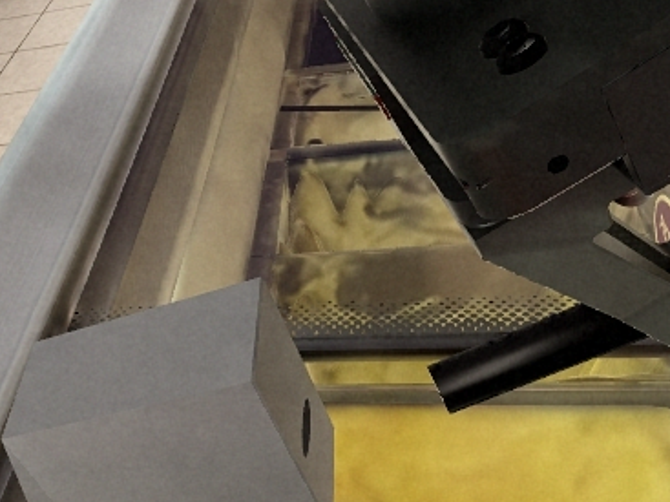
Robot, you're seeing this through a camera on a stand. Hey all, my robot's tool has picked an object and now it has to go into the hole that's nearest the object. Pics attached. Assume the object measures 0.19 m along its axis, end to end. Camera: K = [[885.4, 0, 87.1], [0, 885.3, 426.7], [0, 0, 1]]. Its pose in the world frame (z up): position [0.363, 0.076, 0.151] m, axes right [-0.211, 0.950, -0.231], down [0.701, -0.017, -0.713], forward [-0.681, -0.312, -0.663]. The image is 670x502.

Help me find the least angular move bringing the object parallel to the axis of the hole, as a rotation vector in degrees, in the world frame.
[-3, 3, -13]
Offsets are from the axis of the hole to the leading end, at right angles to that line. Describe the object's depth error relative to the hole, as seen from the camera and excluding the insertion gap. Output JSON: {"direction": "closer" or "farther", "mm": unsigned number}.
{"direction": "farther", "mm": 2.5}
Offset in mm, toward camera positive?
-2.5 mm
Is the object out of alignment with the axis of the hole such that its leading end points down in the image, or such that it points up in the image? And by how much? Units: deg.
down, 11°
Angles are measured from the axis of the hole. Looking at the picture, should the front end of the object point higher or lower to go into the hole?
higher
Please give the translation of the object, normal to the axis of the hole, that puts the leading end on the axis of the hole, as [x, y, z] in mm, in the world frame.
[3.5, 0.0, -0.1]
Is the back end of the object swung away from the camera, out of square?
Yes
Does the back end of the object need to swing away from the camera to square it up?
No
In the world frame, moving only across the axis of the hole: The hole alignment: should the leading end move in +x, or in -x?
+x
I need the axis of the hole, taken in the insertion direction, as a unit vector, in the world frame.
[0.00, -0.97, -0.25]
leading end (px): (437, 389)
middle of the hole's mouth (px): (306, 427)
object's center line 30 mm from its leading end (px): (582, 331)
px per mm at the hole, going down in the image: 4.4
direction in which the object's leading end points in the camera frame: [-0.87, 0.38, 0.32]
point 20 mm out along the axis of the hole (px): (395, 409)
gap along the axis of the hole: 29.1 mm
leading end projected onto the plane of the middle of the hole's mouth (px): (306, 416)
